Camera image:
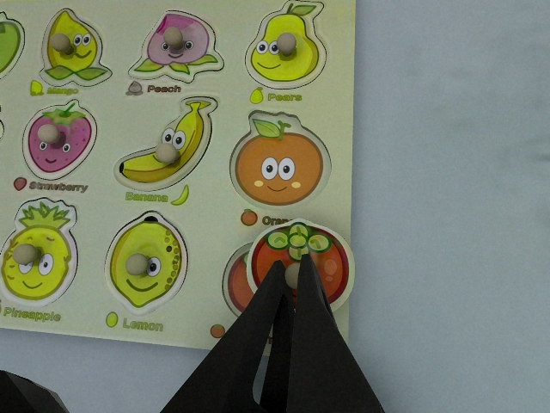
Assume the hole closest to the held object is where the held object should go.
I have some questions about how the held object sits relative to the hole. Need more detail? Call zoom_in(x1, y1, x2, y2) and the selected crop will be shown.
zoom_in(150, 143, 420, 413)
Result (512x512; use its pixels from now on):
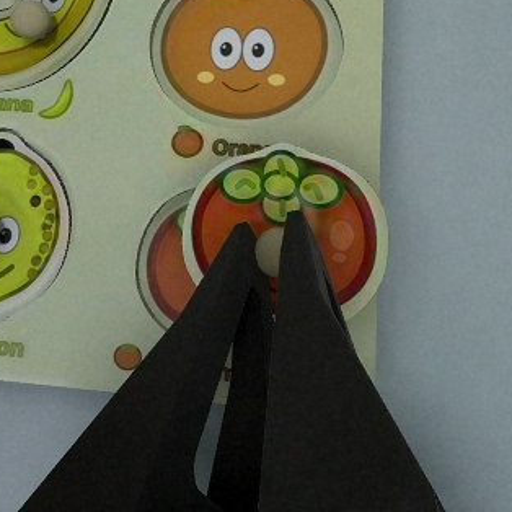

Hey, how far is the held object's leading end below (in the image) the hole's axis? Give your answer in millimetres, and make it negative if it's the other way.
-8.8

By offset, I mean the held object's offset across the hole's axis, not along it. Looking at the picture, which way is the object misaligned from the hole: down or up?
Up

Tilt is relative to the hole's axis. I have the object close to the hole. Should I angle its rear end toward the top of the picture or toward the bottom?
Top

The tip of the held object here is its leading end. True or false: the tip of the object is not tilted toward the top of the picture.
False

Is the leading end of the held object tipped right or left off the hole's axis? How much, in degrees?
11° right

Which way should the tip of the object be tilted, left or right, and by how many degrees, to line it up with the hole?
Left, 11 degrees

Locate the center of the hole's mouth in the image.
[230, 266]

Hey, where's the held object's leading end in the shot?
[282, 235]

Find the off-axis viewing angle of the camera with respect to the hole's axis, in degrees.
8

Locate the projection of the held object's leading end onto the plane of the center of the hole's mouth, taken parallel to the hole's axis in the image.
[283, 234]

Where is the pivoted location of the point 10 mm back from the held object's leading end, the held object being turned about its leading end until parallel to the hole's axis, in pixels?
[281, 236]
